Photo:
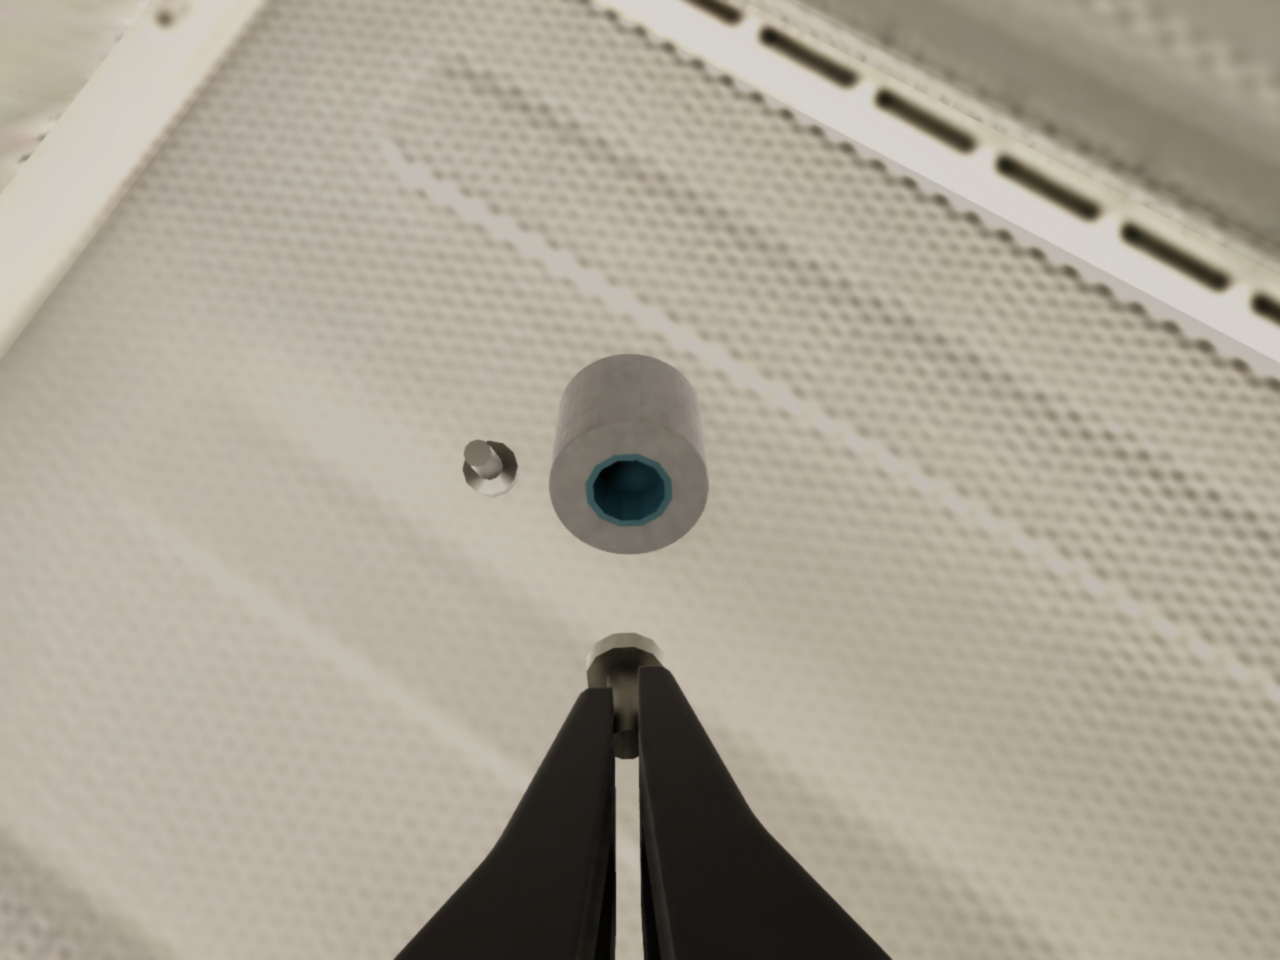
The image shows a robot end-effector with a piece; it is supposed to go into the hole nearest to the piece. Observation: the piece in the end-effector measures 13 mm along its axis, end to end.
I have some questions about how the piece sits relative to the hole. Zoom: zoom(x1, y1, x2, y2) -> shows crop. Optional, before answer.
zoom(400, 390, 820, 810)
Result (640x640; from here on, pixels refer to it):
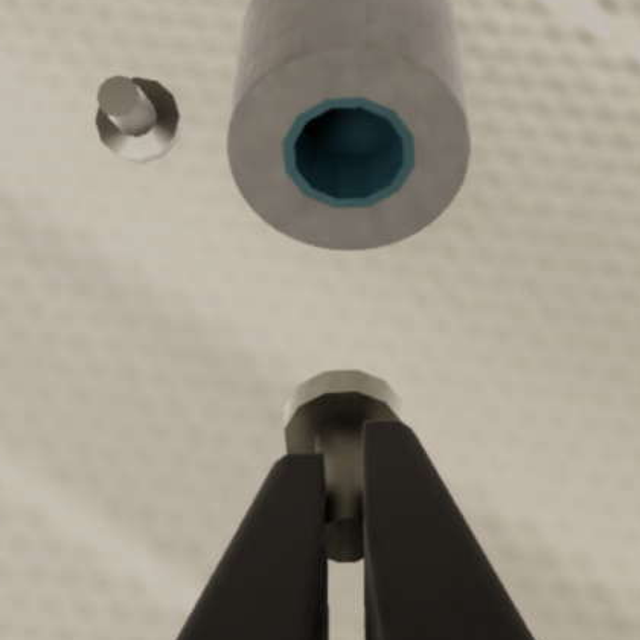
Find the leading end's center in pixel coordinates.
(344, 415)
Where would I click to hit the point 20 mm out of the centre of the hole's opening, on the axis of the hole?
(347, 286)
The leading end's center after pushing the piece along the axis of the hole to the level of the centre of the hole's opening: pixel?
(346, 175)
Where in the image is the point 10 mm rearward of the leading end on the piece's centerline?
(345, 509)
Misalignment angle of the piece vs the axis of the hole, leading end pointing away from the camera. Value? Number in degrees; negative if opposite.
1
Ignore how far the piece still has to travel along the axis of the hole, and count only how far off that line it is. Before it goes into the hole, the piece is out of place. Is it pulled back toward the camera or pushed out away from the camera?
Pushed out
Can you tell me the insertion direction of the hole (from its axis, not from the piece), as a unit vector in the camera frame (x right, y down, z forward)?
[0.00, -0.54, 0.84]
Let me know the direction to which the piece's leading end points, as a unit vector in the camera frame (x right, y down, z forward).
[-0.02, -0.52, 0.85]
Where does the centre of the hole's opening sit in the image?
(348, 154)
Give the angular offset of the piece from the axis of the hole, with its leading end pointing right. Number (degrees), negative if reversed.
-1
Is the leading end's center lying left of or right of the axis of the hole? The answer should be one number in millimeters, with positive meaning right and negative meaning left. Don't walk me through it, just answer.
0
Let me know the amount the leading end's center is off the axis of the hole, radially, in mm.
2 mm
